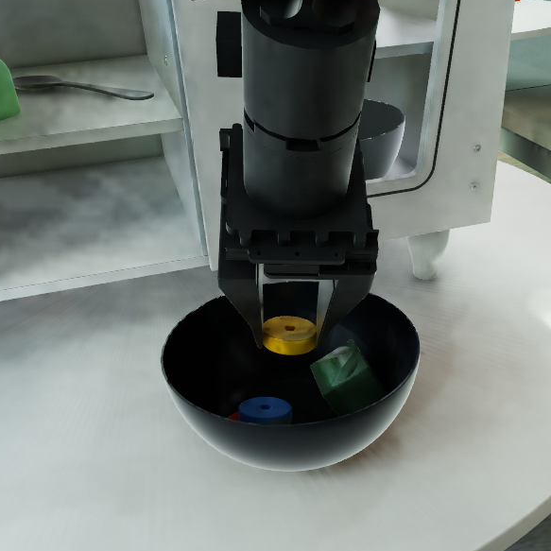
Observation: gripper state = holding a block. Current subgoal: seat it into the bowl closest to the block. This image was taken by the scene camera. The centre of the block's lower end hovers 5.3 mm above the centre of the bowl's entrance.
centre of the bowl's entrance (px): [289, 341]
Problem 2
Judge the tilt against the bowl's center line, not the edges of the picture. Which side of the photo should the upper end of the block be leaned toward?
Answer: The left.
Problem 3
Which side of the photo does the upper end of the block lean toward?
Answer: The right.
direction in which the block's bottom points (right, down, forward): [-0.07, 0.88, 0.48]
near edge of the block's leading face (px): [290, 356]
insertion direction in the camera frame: [0.05, 0.84, 0.55]
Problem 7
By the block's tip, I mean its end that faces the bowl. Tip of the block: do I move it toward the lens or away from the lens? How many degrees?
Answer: Away from the lens, 4.2°
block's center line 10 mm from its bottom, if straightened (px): [288, 329]
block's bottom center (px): [288, 342]
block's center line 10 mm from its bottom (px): [289, 328]
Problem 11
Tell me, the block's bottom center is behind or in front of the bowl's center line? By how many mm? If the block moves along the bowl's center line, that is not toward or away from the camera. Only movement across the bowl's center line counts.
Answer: 8 mm in front
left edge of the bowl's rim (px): [164, 350]
